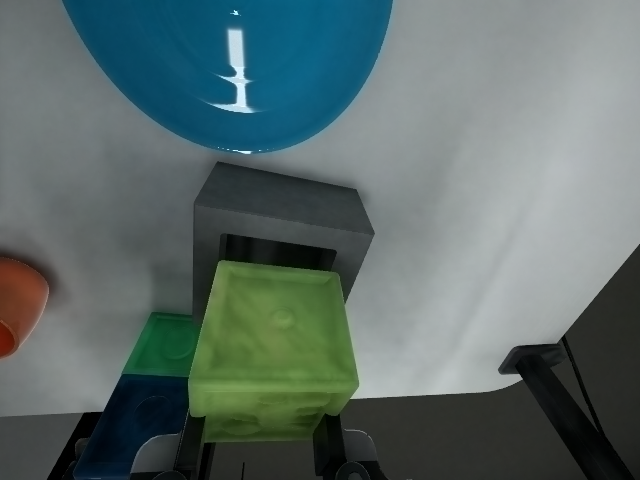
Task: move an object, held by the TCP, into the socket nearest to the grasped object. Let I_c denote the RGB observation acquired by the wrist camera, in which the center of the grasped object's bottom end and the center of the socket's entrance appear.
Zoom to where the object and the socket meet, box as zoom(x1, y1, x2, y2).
zoom(110, 150, 440, 480)
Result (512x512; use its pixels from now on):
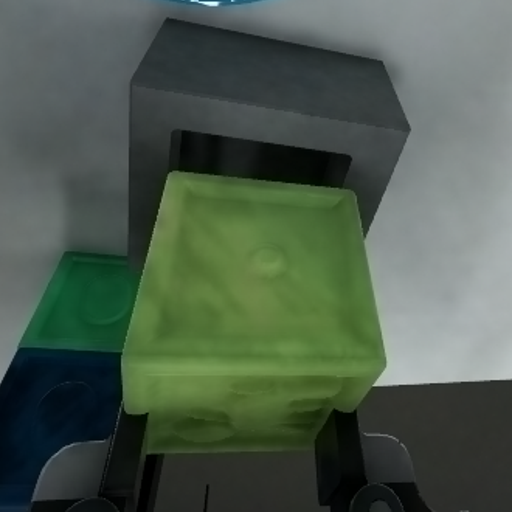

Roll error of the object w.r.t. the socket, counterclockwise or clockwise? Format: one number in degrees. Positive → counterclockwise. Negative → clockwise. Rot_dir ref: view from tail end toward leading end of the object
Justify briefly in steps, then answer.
Across its leading end, its midline runs from (165, 228) to (333, 242)
Matched to the socket, that would run from (165, 227) to (333, 242)
So it's rolled about 1° counterclockwise
=> 1

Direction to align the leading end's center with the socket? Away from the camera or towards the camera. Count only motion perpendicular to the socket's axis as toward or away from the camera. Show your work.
Leading end at (252, 235), socket at (251, 207)
Gap along the axis ≈ 10.0 mm
Pushed straight in, it lands at (254, 214)
Its miss has a component of 6.2 px away from the camera
Scale that way ≈ 2.14 px/mm
Offset = 6.2 / 2.14 = 2.9 mm
=> towards

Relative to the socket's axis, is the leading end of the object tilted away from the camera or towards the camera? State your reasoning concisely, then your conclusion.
If it were straight, the object would be seen about 47° from end-on
It's seen about 52° from end-on
Its tail end leans 52 - 47 = 5° away from the camera, so its leading end points towards the camera
=> towards

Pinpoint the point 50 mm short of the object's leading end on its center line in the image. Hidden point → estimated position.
(245, 401)

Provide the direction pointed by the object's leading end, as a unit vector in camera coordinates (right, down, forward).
[-0.09, -0.65, 0.76]

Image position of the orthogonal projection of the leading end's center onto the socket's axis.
(250, 229)
